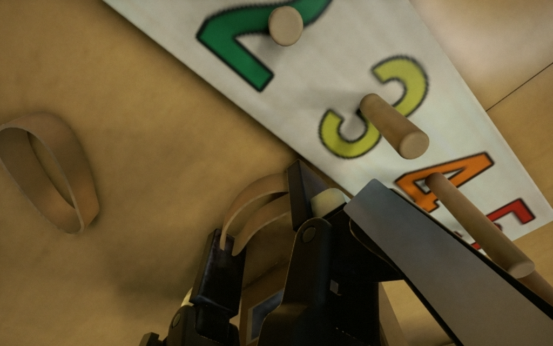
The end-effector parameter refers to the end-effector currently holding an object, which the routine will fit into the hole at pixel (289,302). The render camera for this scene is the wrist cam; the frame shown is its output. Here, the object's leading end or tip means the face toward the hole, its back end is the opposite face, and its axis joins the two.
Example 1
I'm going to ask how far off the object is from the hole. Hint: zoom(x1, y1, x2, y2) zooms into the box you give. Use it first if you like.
zoom(180, 56, 470, 346)
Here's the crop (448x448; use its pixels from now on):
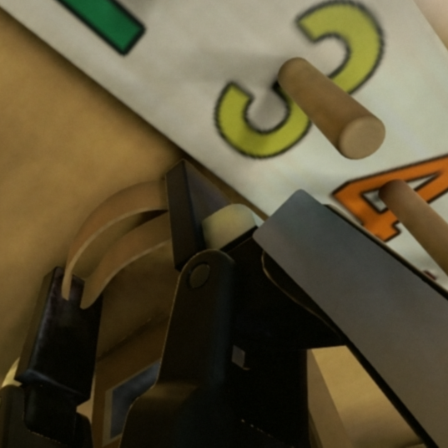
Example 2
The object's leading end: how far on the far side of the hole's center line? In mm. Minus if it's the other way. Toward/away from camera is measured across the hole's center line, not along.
-0.4
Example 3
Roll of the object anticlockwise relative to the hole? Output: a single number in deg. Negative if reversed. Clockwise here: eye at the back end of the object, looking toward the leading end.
0
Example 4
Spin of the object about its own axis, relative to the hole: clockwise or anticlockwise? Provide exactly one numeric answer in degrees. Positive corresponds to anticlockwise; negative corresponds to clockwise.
0
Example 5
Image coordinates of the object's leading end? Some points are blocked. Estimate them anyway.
(138, 255)
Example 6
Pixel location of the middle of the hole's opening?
(169, 380)
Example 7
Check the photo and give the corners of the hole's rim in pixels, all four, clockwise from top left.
(112, 389), (233, 317), (245, 367), (110, 439)
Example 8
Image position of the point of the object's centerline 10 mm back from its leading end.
(114, 239)
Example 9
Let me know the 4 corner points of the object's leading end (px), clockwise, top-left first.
(87, 281), (197, 195), (203, 221), (83, 311)
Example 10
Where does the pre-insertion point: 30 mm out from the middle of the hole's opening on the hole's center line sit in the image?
(101, 344)
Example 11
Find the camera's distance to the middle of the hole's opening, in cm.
14.2 cm
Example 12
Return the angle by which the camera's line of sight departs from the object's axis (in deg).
60
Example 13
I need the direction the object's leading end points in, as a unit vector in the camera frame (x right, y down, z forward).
[0.71, 0.57, 0.41]
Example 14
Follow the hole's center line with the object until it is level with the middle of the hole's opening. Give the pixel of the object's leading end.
(208, 303)
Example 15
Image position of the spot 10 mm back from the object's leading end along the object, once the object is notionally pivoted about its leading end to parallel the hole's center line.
(114, 239)
